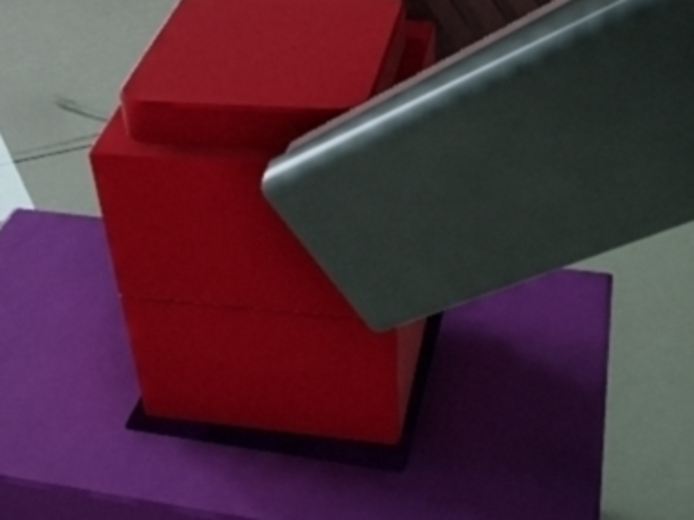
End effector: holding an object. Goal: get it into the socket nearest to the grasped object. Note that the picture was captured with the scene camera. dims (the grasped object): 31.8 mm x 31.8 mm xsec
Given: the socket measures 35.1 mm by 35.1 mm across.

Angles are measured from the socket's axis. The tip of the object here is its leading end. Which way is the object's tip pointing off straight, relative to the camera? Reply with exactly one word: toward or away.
away

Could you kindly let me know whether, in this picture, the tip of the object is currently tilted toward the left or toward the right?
The tip is tilted toward the right.

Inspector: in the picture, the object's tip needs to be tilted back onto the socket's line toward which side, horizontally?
Left

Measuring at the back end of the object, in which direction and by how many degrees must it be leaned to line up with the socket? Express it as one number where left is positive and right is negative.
-3°
